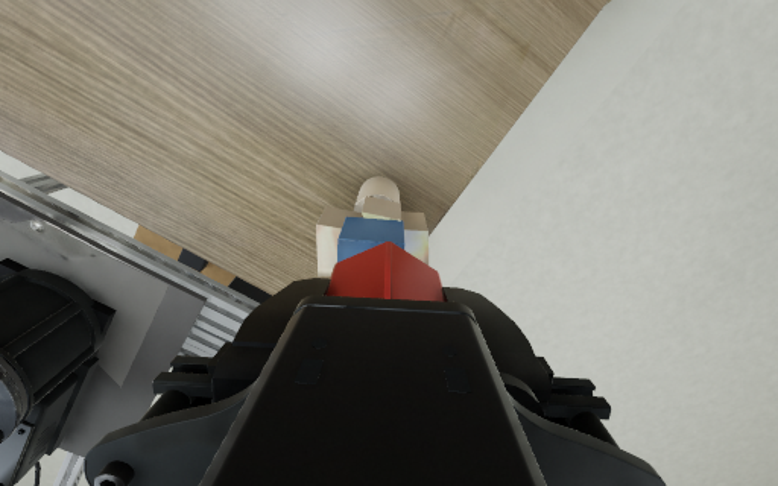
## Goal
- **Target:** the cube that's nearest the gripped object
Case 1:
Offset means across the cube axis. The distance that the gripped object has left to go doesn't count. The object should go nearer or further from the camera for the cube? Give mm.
Further, 4.3 mm.
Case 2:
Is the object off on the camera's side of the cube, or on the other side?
the camera's side
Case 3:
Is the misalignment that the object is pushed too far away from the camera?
No
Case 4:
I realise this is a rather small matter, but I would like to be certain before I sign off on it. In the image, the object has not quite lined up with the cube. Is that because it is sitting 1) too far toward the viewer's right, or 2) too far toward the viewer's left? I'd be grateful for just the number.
1
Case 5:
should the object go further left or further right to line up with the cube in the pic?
further left
